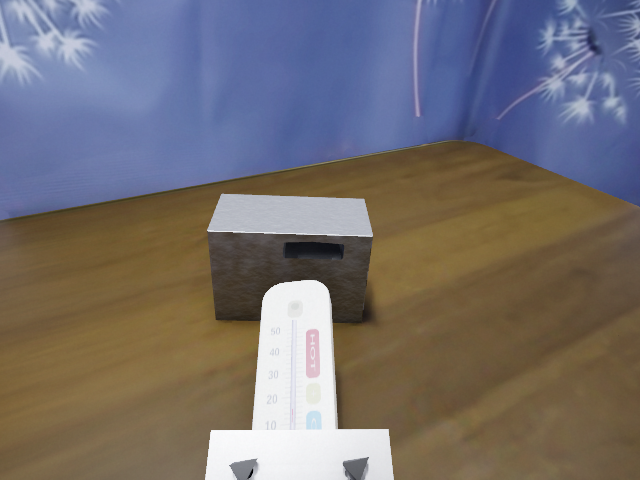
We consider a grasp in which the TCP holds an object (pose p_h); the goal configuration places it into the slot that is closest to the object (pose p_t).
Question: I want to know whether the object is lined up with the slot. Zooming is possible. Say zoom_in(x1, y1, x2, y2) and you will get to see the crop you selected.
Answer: zoom_in(80, 160, 400, 480)
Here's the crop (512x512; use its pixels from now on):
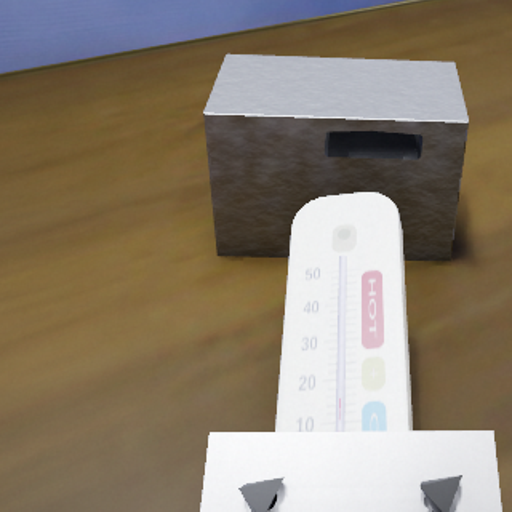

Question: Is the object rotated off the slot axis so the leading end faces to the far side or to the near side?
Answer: Near side

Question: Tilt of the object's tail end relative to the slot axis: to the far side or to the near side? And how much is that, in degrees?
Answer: Far side, 14.2°

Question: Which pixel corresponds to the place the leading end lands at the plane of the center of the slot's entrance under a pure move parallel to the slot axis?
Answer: x=349, y=148

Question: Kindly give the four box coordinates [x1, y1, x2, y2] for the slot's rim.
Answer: [324, 131, 422, 159]

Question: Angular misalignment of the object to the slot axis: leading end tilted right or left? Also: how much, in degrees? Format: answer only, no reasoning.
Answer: Left, 0.7°

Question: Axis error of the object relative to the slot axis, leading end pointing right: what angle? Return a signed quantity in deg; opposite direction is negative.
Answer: -0.7

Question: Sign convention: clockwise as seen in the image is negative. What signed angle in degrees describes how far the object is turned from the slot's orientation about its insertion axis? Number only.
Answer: 11.3

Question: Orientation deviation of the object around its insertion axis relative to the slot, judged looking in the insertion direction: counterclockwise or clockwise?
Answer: counterclockwise

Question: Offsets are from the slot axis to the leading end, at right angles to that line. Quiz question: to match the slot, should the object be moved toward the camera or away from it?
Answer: Toward it

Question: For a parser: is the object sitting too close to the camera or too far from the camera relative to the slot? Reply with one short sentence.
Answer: It is too far from the camera.

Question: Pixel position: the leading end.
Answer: x=347, y=201

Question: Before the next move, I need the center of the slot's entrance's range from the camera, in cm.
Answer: 23.3 cm

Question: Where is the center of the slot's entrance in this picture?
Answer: x=373, y=144

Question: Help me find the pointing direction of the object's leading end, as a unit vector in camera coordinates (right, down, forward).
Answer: [-0.03, -0.71, 0.70]
